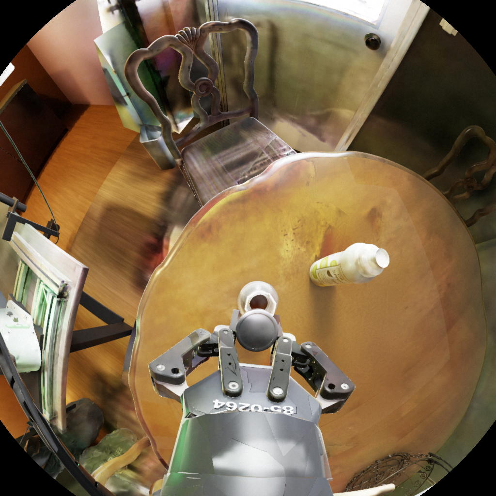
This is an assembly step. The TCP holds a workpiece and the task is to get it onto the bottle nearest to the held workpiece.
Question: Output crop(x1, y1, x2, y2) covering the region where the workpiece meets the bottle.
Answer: crop(170, 260, 300, 390)
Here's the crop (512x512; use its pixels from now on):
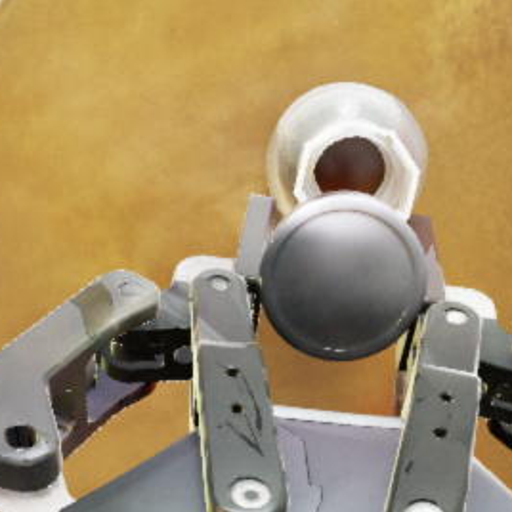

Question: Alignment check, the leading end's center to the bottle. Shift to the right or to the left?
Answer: right

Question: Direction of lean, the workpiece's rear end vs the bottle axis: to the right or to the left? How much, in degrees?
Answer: 0°

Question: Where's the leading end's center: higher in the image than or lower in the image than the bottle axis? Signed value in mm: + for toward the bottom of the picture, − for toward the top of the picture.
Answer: 18.4

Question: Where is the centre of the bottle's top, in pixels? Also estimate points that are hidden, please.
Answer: (356, 183)

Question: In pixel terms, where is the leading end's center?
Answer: (340, 266)

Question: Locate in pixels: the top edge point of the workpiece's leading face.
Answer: (340, 189)

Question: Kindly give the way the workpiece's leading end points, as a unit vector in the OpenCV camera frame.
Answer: [0.01, 0.20, 0.98]

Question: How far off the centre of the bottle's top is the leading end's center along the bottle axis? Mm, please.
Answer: Unclear from nearly end-on: about 0 to 15 mm. A look from the side would settle it.

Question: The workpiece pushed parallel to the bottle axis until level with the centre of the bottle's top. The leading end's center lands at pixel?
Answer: (339, 258)

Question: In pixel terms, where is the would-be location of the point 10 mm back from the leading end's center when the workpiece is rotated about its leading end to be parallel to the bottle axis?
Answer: (342, 274)

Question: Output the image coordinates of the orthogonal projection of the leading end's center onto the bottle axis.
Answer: (359, 186)
